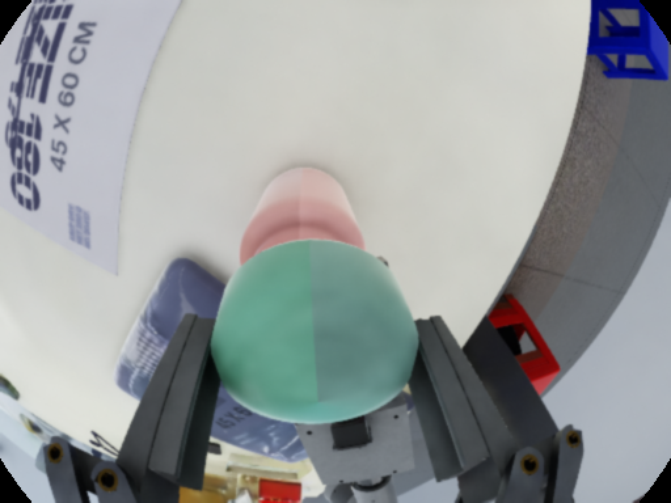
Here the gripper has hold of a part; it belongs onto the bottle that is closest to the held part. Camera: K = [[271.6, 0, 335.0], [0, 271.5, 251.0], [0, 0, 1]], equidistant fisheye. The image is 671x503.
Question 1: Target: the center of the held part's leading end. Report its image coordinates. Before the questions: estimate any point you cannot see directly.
[313, 314]
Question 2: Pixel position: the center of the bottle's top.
[301, 284]
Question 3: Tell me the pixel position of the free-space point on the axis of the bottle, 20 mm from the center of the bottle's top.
[301, 309]
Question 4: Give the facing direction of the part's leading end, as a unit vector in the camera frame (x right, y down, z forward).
[-0.10, -0.49, 0.87]
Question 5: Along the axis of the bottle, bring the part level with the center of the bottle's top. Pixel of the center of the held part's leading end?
[311, 270]
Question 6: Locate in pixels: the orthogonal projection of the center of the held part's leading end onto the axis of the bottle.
[301, 329]
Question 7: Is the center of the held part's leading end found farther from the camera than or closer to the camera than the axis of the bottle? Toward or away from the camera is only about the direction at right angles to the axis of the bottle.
closer
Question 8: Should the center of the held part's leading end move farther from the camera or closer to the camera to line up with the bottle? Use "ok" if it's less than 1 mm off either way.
farther
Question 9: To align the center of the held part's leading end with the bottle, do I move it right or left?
left
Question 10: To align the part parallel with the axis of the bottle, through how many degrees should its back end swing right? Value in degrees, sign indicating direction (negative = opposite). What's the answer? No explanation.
0
